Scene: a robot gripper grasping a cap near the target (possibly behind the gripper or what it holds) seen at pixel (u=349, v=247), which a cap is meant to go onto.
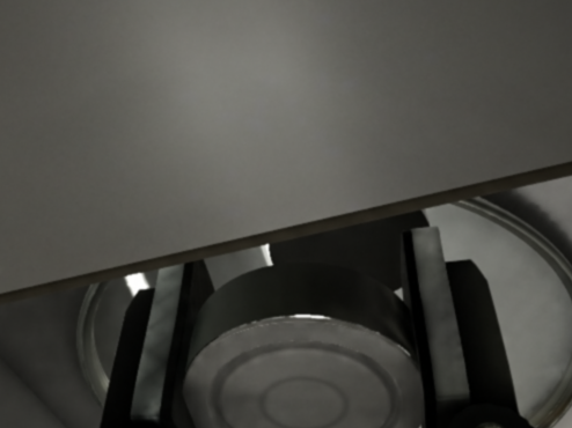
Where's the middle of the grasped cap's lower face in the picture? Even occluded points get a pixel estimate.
(304, 346)

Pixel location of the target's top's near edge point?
(348, 181)

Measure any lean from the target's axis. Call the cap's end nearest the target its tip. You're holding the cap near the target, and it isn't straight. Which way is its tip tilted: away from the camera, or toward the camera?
away

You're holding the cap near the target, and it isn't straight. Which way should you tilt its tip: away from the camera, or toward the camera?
toward

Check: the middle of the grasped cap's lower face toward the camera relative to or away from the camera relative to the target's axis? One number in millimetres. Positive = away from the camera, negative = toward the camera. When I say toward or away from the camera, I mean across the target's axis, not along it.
-18.0

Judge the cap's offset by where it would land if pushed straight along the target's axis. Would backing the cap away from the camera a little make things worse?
No

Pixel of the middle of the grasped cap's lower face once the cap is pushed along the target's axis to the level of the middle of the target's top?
(305, 190)

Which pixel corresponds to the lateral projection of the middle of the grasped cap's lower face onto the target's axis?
(360, 404)

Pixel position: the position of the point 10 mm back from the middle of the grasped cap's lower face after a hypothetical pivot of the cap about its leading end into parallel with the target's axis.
(304, 393)
